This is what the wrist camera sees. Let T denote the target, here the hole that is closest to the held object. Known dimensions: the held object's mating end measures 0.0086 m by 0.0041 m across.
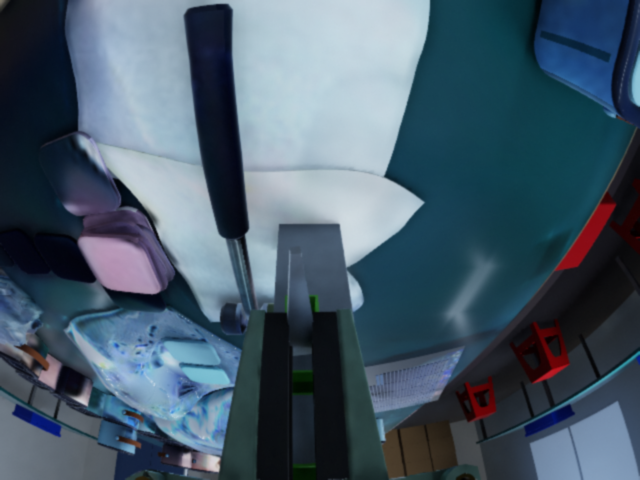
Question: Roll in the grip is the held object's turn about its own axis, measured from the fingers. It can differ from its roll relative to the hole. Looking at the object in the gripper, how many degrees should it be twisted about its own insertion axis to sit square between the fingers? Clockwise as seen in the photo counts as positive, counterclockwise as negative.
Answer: 6°
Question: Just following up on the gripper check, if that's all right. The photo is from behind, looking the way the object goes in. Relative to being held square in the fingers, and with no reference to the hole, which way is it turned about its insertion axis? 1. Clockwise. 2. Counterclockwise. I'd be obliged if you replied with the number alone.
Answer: 2
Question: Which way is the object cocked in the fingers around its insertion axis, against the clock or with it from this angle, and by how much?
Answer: Against the clock, 6°
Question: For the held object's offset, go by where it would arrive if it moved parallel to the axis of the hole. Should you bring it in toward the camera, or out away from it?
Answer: In toward the camera
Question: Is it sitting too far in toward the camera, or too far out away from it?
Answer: Too far out away from it
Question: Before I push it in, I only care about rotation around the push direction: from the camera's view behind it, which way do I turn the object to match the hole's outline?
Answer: Clockwise
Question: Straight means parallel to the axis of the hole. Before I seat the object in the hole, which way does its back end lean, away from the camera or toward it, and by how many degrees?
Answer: Toward the camera, by 6 degrees.
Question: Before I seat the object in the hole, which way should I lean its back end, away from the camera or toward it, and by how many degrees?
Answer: Away from the camera, by 6 degrees.
